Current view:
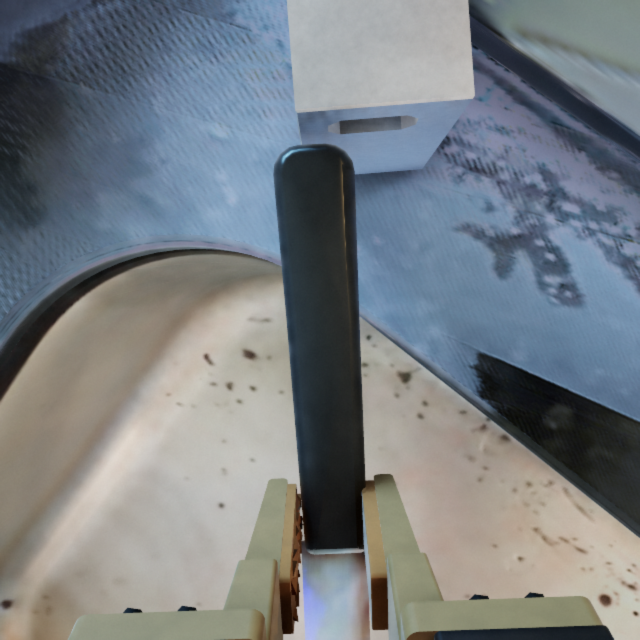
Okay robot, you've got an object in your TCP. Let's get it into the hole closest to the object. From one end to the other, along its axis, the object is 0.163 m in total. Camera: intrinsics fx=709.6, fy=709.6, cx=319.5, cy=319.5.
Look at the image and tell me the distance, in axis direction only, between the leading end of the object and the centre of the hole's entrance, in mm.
3 mm

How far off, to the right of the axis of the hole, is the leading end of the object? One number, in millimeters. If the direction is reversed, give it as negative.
-14

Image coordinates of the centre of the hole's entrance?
(372, 125)

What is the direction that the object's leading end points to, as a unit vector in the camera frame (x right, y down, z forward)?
[-0.06, -1.00, -0.05]

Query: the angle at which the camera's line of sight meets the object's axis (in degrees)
79 deg

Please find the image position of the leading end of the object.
(311, 146)

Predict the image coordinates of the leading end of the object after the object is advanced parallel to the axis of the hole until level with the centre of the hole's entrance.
(310, 132)

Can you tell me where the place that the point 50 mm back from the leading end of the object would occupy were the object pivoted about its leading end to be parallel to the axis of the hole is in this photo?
(329, 372)

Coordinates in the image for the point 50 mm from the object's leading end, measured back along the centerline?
(325, 372)

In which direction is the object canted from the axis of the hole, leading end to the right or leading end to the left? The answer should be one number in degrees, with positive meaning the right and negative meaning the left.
1

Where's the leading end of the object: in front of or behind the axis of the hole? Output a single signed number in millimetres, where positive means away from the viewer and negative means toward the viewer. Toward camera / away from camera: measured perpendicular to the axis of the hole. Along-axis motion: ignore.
1

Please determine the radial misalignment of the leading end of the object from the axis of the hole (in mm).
14 mm
